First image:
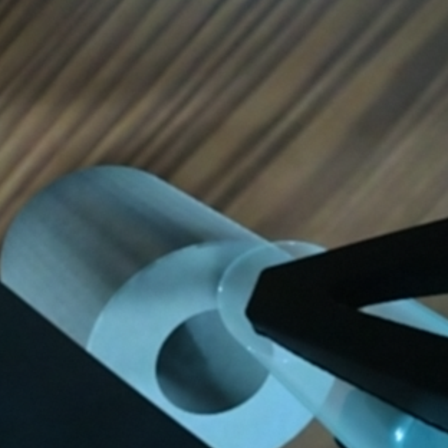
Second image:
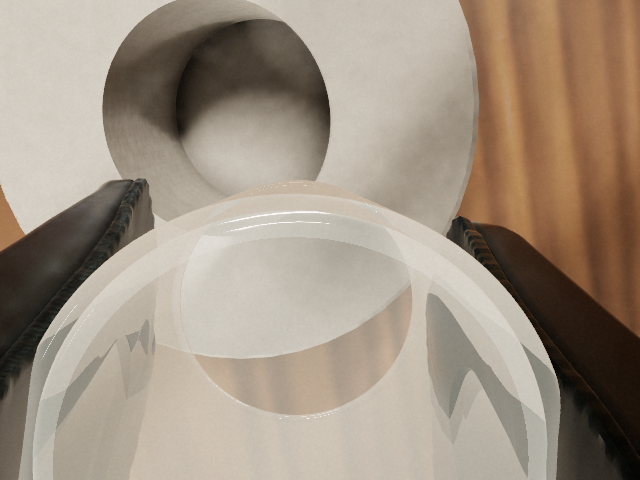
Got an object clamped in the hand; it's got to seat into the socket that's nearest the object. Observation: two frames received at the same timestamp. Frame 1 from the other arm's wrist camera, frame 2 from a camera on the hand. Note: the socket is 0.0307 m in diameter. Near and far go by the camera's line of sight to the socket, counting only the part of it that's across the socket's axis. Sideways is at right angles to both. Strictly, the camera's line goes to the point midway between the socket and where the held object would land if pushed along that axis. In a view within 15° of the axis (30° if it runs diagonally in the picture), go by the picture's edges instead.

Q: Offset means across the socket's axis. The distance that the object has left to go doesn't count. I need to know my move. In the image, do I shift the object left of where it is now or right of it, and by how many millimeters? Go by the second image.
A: Left of it, 12.6 mm
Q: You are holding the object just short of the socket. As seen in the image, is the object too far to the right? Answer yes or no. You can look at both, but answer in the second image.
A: Yes
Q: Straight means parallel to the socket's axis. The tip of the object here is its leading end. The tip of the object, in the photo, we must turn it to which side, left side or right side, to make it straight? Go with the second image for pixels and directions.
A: right
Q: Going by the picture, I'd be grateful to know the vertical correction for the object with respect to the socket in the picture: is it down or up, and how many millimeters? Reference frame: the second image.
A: Up, 21.2 mm
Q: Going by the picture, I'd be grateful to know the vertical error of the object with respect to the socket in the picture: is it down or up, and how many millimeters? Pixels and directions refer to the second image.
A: Down, 21.2 mm
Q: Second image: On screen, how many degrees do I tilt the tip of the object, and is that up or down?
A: 7°, up
